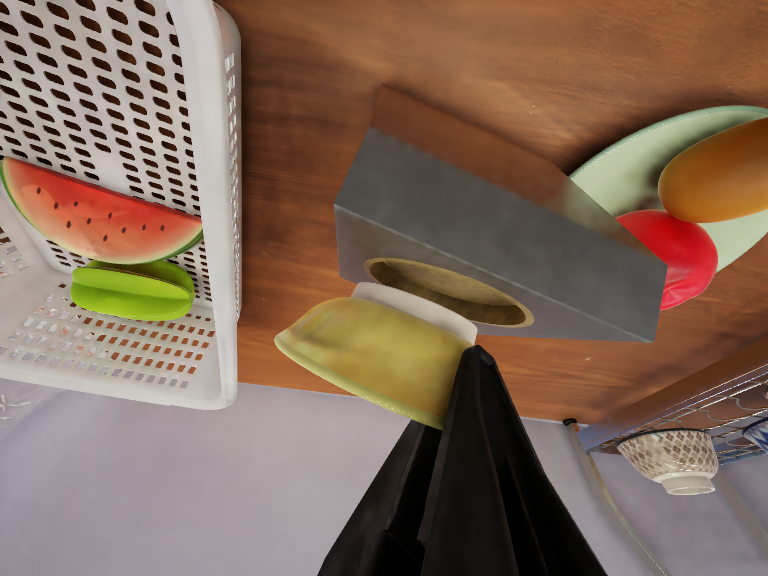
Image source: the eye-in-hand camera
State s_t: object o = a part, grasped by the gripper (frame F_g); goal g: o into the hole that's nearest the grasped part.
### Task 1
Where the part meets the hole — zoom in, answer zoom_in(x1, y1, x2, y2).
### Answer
zoom_in(150, 160, 560, 570)
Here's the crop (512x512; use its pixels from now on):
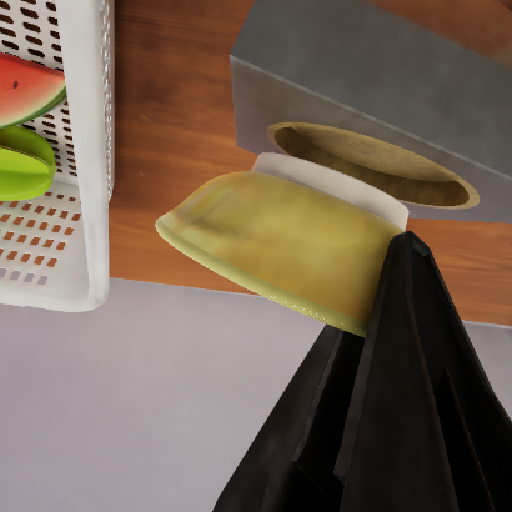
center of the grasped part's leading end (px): [331, 184]
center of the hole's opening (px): [363, 170]
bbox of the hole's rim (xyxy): [274, 126, 468, 206]
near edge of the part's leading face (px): [332, 168]
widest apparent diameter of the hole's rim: 205 px
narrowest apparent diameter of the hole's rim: 48 px
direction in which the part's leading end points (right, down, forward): [0.37, -0.91, 0.18]
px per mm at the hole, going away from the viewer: 0.5
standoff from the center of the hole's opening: 12.2 mm
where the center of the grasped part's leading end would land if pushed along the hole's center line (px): [340, 159]
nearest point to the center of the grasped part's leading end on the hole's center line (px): [354, 195]
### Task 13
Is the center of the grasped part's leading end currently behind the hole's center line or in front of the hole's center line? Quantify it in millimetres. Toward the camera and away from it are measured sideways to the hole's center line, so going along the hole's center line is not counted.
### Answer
Unclear from this view: somewhere between 13.0 mm in front and 2.0 mm in front. I'd look again from closer, or from another side.
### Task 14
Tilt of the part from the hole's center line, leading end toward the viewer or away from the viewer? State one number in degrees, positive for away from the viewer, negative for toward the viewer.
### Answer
-1
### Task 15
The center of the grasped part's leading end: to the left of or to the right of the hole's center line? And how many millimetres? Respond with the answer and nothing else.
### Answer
11.5 mm left
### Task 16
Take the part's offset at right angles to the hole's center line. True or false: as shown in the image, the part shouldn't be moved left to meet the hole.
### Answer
True
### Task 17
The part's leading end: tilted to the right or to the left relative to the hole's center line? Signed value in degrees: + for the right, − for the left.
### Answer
1
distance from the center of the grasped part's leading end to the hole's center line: 13.2 mm
